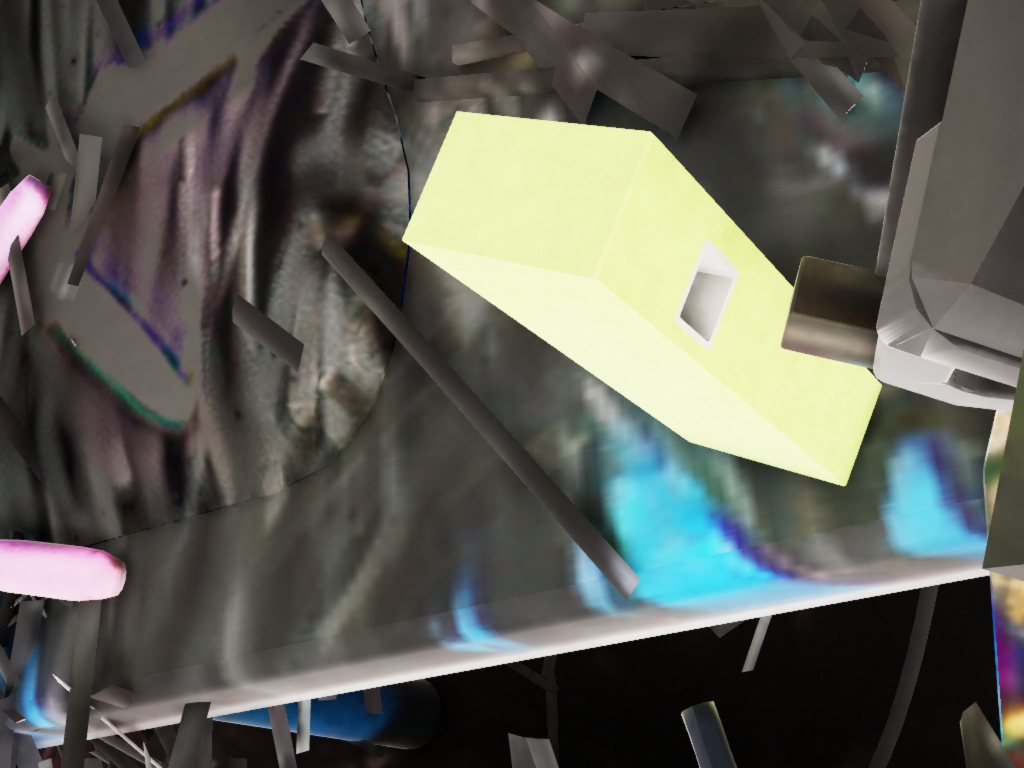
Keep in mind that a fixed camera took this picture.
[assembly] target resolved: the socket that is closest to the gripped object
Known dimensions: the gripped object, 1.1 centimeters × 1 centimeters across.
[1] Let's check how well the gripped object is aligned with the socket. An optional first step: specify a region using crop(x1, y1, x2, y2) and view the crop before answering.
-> crop(644, 110, 1024, 490)
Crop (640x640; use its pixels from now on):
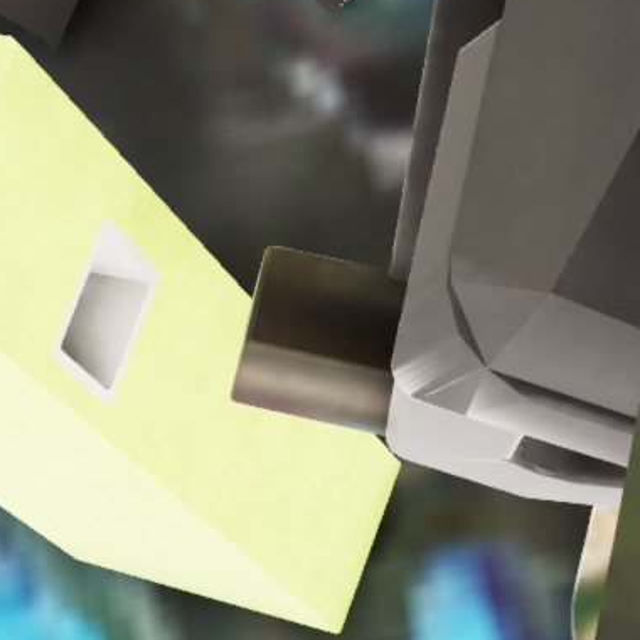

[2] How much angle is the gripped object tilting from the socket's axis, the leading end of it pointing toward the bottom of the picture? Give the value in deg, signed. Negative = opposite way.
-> -1.4

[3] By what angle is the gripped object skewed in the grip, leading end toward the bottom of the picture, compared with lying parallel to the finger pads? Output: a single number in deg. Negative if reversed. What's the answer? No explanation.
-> 0.0

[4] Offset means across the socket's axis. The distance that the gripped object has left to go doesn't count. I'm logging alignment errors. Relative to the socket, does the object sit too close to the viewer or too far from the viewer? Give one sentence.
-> It sits too close to the viewer.

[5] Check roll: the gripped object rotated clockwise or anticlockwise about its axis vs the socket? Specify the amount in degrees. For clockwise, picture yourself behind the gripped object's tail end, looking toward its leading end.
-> Clockwise, 16.9 degrees

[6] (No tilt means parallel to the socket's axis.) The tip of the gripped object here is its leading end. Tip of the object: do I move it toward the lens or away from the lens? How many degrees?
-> Away from the lens, 27.4°

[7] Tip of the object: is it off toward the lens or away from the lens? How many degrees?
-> Toward the lens, 27.4°

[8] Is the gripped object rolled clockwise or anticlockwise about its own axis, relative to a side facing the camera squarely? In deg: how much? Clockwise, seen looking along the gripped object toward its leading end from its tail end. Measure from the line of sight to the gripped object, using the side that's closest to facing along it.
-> Clockwise, 34.6 degrees

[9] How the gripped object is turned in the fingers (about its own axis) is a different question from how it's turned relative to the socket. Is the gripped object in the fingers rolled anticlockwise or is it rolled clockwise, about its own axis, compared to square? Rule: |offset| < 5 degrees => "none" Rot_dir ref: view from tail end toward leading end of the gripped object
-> Clockwise

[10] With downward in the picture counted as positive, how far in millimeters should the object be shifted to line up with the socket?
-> +1.4 mm

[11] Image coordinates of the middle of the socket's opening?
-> (107, 312)

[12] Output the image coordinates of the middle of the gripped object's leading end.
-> (247, 323)

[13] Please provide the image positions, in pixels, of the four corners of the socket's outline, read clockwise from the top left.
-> (105, 229), (153, 278), (109, 392), (59, 348)

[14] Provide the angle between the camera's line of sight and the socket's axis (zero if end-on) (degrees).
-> 59.7 degrees

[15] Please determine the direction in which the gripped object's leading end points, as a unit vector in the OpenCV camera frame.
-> [-0.95, -0.23, 0.19]

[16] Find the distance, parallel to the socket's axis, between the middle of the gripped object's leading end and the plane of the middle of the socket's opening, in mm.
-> 16.2 mm

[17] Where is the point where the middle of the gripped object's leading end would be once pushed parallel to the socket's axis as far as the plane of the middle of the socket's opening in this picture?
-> (92, 293)
